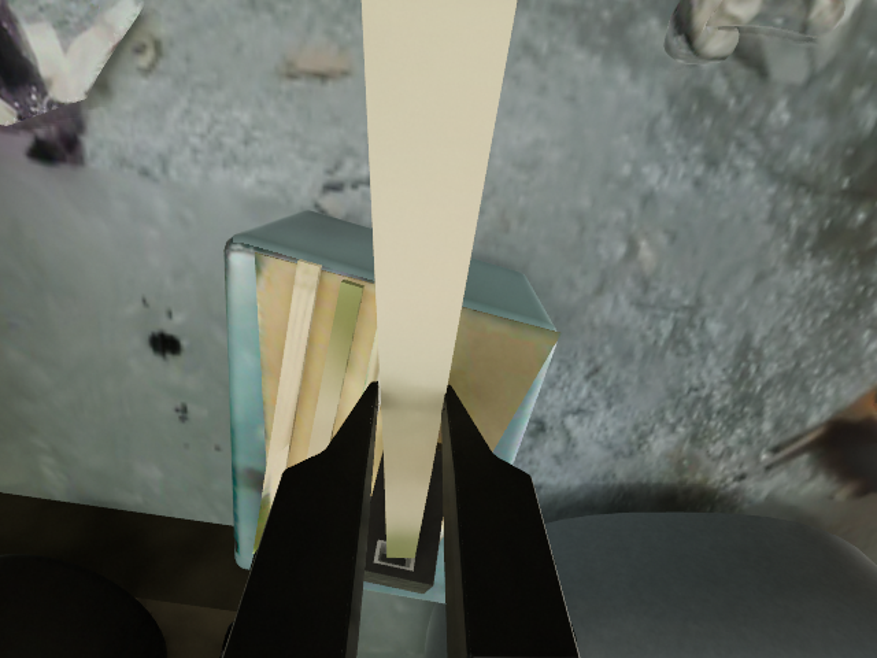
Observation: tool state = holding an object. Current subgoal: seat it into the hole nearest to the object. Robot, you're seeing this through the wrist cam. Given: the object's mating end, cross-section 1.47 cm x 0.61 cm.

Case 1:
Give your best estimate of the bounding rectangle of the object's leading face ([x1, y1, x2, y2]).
[386, 545, 415, 558]
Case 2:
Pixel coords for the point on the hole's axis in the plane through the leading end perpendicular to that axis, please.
(397, 552)
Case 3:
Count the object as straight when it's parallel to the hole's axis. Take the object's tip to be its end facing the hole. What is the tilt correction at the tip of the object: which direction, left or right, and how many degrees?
Left, 7°
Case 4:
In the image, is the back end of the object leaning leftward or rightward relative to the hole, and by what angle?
Leftward, 7°
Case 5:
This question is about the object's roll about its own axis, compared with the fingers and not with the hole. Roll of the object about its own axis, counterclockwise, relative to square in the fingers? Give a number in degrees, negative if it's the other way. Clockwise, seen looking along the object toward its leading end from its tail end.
0
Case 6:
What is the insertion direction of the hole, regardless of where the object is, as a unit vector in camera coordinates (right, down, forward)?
[-0.20, 0.62, 0.76]
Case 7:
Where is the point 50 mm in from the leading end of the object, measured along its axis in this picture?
(402, 525)
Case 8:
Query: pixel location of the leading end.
(400, 551)
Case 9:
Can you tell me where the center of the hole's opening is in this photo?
(395, 555)
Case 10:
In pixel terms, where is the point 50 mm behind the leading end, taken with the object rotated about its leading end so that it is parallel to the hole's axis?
(416, 525)
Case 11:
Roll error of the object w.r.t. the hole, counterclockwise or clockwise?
Counterclockwise
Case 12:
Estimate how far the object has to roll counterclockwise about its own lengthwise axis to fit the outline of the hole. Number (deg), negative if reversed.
-9
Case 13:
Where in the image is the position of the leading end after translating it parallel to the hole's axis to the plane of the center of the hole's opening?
(399, 554)
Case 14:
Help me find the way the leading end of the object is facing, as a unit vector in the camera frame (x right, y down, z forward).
[-0.09, 0.63, 0.77]
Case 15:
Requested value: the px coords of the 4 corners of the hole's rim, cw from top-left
(381, 542), (412, 549), (409, 567), (377, 560)
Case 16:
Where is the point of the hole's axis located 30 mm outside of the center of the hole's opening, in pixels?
(403, 541)
